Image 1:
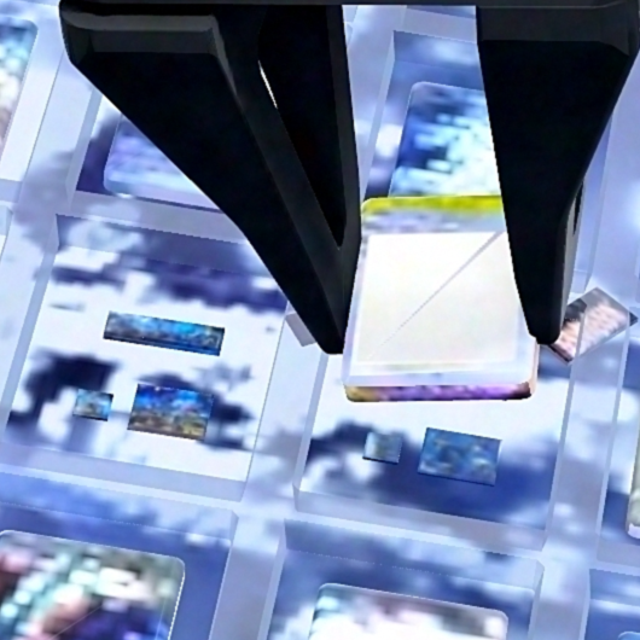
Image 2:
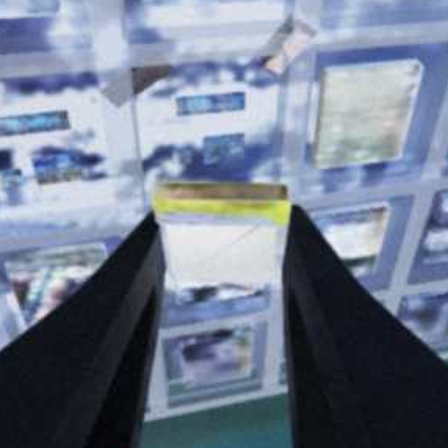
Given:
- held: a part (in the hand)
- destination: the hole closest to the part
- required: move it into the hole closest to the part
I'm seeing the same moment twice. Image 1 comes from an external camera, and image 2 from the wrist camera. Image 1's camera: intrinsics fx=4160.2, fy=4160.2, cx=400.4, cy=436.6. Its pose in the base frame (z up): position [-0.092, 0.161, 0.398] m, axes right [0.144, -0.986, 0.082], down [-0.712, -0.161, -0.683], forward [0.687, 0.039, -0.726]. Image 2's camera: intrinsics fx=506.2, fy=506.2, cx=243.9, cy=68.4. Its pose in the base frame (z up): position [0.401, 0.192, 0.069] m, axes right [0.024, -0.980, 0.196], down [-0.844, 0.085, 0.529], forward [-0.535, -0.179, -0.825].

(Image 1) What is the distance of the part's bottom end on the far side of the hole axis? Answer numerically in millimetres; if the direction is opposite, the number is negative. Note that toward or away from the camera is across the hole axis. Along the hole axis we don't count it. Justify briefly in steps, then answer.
Image 1: leading end at [449, 308], hole at [443, 391]
Image 2: leading end at [225, 225], hole at [212, 141]
Let g be the gap along the axis, d the offset away from image 1's camera, and s the offset to the right in image 1
s ≈ -0.6 mm
In image 1 it looks 11.5 mm out along the axis: 0.7 g + 0.72 d = 11.5
In image 2 it looks 17.8 mm out along the axis: 0.66 g - 0.75 d + 0.08 s = 17.8
Solving: g = 21.5 mm, d = -4.9 mm
Answer: -4.9
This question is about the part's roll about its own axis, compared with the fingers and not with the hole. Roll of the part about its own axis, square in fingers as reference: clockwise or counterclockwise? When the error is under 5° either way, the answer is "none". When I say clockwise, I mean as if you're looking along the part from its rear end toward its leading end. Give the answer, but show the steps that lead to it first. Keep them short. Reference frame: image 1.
Across its leading end, its midline runs from [355, 310] to [544, 306]
Square in the fingers, that would run from [356, 306] to [543, 310]
So it's rolled about 3° counterclockwise
Answer: none
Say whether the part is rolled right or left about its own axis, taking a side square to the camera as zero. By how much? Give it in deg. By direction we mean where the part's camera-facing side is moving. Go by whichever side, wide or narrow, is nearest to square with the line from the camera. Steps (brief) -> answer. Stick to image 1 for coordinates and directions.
Across its leading end, its midline runs from [355, 310] to [544, 306]
Square to the camera, that would run from [356, 330] to [542, 286]
So it's rolled about 16° left
Answer: Left, 16°
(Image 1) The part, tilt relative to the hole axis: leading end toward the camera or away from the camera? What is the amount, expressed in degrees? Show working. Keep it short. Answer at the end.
Leading end at [449, 308]
10 mm back along its center line: [438, 264]
If it were straight, that would be at [456, 256]
The difference has a component of 8.1 px toward the camera
At about 5.13 px/mm, that's 8.1 / 5.13 = 1.6 mm
Its rear end leans asin(1.6 / 10) = 9° that way, so its leading end points away from the camera
Answer: Away, 9°
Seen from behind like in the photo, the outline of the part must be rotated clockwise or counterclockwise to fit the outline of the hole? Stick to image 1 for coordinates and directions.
clockwise
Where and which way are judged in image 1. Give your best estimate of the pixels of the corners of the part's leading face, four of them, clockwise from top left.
[366, 217], [552, 213], [535, 402], [344, 405]
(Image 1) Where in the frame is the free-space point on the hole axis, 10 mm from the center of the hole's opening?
[449, 342]
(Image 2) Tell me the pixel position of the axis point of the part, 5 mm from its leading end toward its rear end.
[223, 246]
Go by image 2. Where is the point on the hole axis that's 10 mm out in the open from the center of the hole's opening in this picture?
[218, 170]
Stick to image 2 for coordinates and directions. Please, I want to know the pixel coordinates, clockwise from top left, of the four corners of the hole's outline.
[126, 67], [291, 54], [278, 199], [144, 217]
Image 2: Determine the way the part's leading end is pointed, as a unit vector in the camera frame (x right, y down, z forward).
[0.02, -0.67, 0.74]
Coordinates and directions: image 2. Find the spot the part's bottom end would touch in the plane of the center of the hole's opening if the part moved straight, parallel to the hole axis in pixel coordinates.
[210, 157]
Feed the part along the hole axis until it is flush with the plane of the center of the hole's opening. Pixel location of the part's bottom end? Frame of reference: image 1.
[435, 416]
